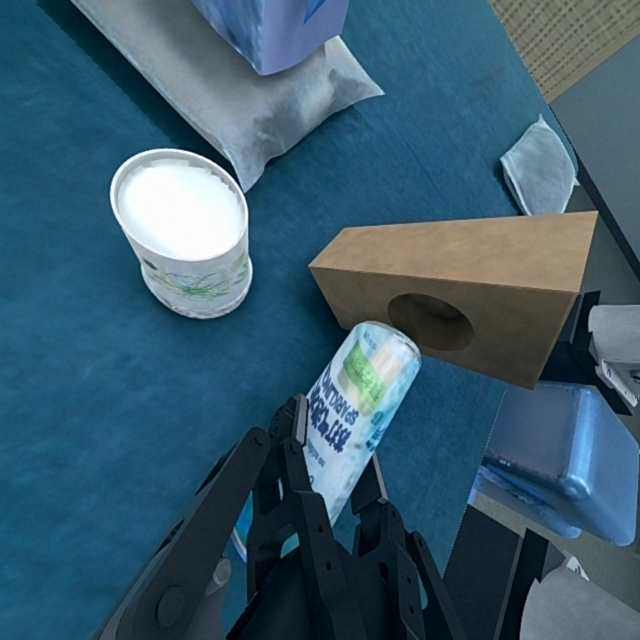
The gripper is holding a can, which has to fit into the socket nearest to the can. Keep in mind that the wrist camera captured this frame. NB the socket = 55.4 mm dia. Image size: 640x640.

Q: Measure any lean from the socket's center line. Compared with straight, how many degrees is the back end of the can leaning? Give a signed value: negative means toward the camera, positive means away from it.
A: +6°

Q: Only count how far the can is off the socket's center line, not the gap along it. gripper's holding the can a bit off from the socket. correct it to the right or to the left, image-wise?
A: to the right

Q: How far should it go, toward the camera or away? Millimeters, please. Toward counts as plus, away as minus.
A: +23.8 mm
